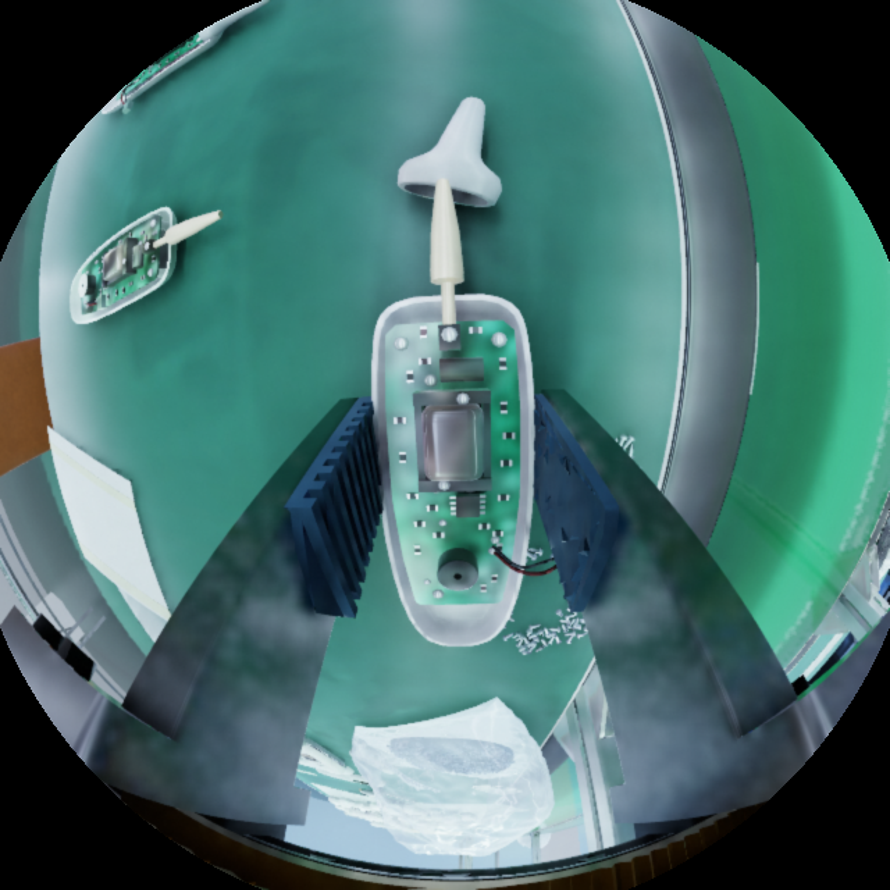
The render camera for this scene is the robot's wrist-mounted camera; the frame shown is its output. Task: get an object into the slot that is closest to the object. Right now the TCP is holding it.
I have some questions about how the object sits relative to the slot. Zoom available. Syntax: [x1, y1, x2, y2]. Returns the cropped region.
[320, 40, 570, 290]
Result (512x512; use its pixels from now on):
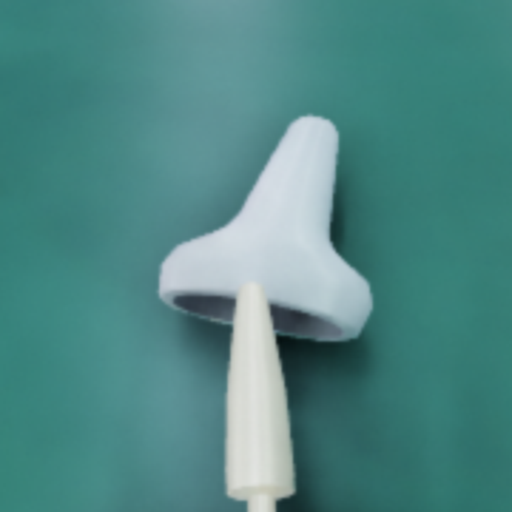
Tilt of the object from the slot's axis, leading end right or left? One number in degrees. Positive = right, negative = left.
-15
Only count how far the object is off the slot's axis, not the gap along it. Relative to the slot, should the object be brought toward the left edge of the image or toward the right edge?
It should be brought toward the right edge.
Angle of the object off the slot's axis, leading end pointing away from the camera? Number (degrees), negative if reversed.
9
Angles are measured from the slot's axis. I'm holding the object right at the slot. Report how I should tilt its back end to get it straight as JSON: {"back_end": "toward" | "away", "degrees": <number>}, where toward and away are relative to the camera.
{"back_end": "away", "degrees": 9}
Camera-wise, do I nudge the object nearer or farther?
farther
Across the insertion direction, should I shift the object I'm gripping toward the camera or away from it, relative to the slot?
I should shift it away from the camera.
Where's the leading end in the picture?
(251, 288)
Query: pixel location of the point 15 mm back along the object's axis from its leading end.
(257, 407)
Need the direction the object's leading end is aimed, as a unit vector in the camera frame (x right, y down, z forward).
[-0.04, -0.97, -0.23]
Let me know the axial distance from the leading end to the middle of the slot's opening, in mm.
2.5
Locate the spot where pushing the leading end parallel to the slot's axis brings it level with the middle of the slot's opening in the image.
(256, 270)
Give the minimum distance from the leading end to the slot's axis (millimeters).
13.7
